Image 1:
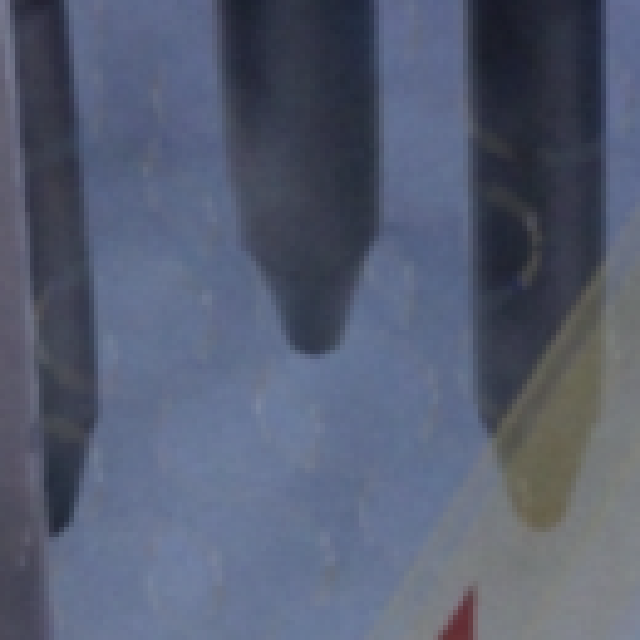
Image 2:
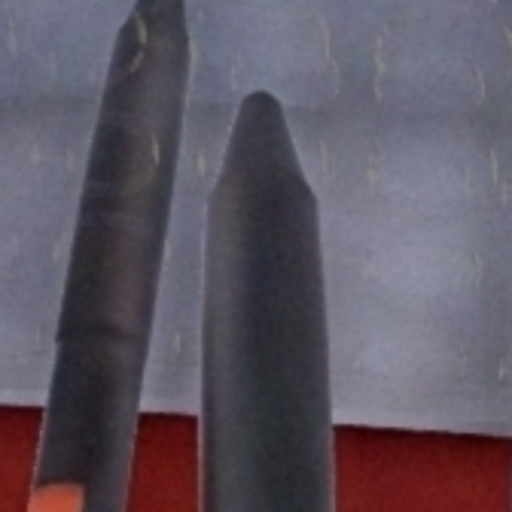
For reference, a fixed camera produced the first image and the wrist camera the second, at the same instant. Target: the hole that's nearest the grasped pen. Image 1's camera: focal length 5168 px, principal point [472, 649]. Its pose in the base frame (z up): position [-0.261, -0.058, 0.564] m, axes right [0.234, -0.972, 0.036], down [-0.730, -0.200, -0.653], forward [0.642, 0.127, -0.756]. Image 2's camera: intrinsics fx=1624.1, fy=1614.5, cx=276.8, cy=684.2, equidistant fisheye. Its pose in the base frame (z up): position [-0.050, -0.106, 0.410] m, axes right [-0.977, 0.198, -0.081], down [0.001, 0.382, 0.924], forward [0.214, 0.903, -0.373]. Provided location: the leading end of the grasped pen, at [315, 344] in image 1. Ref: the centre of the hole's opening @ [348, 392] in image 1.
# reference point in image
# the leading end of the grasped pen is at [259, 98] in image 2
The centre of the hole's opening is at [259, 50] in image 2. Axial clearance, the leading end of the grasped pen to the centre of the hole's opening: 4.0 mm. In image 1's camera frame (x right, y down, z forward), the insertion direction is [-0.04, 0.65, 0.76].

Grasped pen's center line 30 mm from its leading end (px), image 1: [297, 50]
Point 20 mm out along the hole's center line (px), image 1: [353, 186]
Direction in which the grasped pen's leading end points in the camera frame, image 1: [0.02, 0.59, 0.81]
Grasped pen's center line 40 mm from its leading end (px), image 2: [266, 470]
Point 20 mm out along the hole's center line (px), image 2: [238, 213]
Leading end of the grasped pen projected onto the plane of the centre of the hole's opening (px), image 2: [263, 68]
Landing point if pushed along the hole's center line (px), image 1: [314, 384]
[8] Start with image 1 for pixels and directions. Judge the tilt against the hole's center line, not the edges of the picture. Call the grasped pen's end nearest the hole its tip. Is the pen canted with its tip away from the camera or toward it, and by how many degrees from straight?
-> Tip away from the camera, 5°
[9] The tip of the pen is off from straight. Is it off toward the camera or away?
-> away
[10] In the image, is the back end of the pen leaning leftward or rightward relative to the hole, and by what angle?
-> Leftward, 3°
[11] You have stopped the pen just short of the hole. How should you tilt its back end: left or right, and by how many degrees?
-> Right, 3°
